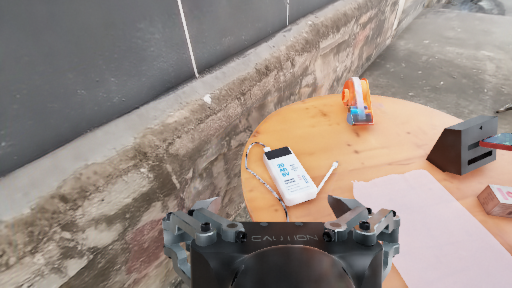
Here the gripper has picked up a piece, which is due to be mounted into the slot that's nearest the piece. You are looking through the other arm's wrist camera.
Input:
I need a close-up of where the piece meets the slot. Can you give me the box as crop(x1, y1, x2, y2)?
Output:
crop(412, 110, 512, 210)
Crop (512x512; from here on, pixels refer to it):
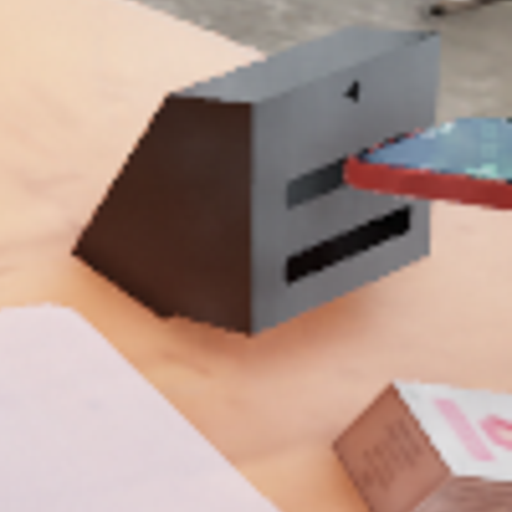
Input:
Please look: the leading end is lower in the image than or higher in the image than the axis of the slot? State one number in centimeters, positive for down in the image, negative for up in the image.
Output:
-1.04
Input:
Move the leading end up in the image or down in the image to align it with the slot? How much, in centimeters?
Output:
1.04 cm down
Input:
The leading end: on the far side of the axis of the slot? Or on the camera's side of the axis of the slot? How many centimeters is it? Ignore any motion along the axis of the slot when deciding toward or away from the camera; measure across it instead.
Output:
Unclear from this view: probably between 0.90 cm to the camera's side and 0.60 cm to the far side. I'd look again from closer, or from another side.
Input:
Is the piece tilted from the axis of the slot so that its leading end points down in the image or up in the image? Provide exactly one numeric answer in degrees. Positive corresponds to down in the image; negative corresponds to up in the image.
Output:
+0.6
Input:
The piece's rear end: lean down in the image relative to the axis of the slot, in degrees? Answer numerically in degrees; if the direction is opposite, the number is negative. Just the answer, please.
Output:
-0.6
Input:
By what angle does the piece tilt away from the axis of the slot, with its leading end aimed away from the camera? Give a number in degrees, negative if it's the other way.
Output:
0.0
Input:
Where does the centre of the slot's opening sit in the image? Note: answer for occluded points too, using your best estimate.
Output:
(351, 169)
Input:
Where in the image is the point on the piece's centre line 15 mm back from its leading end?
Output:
(444, 155)
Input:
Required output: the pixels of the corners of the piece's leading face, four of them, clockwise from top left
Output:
(341, 158), (450, 117), (449, 141), (340, 182)
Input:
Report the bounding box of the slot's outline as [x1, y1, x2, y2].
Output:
[285, 128, 415, 210]
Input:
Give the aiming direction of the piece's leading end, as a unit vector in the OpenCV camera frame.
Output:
[-0.31, -0.17, 0.93]
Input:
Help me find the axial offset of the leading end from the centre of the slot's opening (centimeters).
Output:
1.45
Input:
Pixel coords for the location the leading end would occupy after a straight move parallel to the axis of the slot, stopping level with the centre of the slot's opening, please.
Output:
(352, 143)
